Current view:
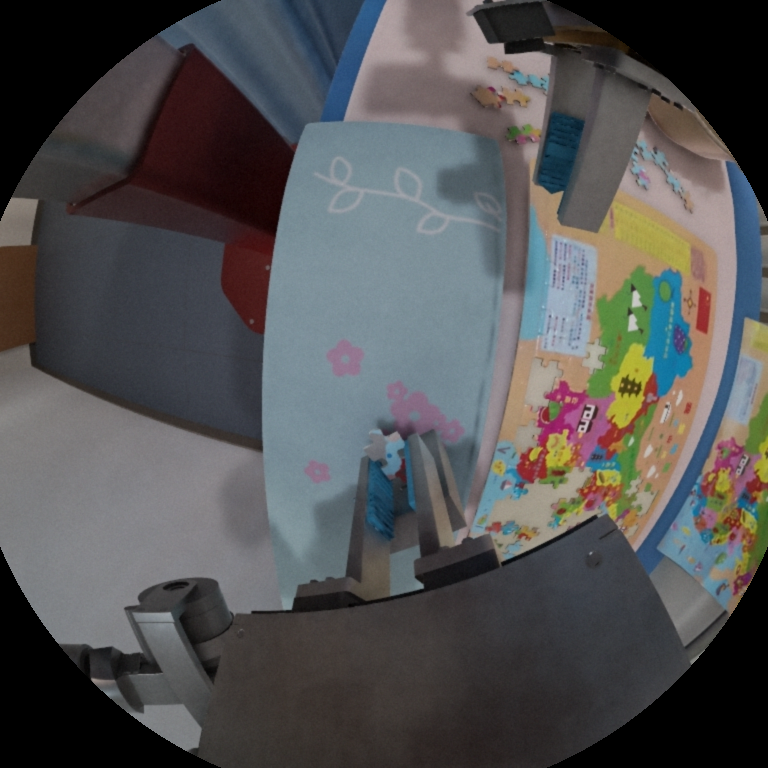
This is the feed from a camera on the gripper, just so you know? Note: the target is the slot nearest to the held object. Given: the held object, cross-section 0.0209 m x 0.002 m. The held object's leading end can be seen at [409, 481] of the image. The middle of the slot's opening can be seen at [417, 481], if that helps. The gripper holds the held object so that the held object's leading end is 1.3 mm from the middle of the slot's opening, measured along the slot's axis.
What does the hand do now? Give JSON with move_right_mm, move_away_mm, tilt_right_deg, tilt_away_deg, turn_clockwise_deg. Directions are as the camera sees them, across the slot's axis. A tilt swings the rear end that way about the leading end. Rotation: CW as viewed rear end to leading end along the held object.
{"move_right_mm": 3.6, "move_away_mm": -2.6, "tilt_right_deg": 3, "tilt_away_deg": 8, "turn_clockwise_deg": 0}
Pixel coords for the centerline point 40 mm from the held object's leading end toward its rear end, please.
[374, 432]
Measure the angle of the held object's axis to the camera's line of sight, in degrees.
51°
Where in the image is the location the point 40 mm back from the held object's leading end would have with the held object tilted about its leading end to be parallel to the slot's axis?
[376, 426]
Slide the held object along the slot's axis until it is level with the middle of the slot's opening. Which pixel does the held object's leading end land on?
[410, 482]
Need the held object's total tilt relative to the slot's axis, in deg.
9°
